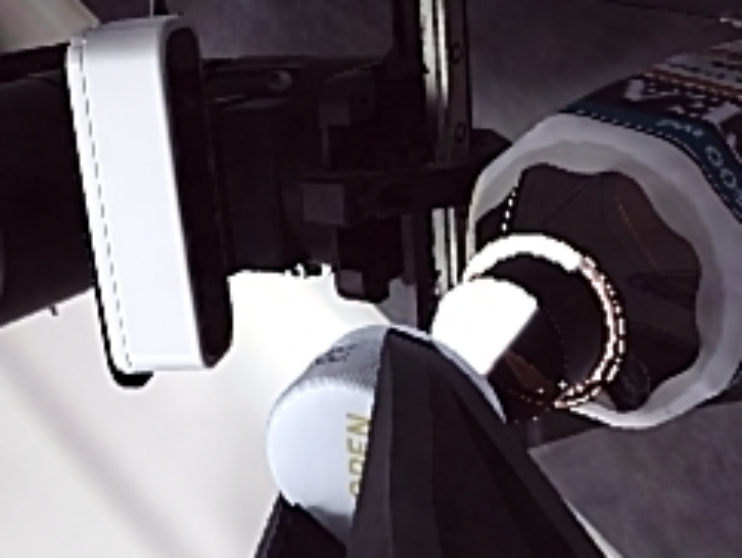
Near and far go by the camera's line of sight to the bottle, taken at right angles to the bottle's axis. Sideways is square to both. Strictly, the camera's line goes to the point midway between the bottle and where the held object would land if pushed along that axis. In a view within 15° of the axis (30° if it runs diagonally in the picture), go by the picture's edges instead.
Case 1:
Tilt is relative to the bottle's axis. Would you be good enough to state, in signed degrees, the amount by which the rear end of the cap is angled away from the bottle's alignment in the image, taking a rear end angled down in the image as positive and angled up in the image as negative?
+10.0°
